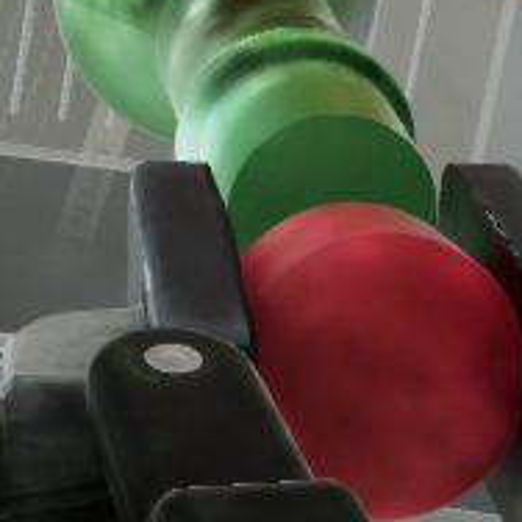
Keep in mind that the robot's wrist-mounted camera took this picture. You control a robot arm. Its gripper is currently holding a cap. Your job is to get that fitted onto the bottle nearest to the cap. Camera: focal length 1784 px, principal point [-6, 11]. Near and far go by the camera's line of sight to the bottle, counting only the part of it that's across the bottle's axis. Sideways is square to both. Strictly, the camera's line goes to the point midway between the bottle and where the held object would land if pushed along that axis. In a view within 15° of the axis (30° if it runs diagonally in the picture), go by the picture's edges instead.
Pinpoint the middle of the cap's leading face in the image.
[347, 336]
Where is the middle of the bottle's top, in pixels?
[331, 215]
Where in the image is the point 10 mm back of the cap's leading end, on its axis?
[375, 370]
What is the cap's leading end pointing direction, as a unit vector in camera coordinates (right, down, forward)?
[-0.03, -0.10, 0.99]
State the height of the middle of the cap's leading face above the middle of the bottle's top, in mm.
22.2 mm
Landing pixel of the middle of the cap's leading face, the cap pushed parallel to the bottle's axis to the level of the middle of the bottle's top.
[301, 237]
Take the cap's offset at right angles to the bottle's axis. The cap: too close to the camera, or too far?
Too far
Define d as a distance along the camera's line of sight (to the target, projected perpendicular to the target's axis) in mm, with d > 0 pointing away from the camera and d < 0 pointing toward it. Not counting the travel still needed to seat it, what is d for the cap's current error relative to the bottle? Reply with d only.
0.7
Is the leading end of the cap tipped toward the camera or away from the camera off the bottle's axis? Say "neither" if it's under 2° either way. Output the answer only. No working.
away
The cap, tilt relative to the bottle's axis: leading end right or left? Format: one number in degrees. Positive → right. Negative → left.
-5
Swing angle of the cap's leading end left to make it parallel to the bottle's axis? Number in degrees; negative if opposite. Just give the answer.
-5
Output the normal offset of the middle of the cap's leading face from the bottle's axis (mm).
3.6 mm
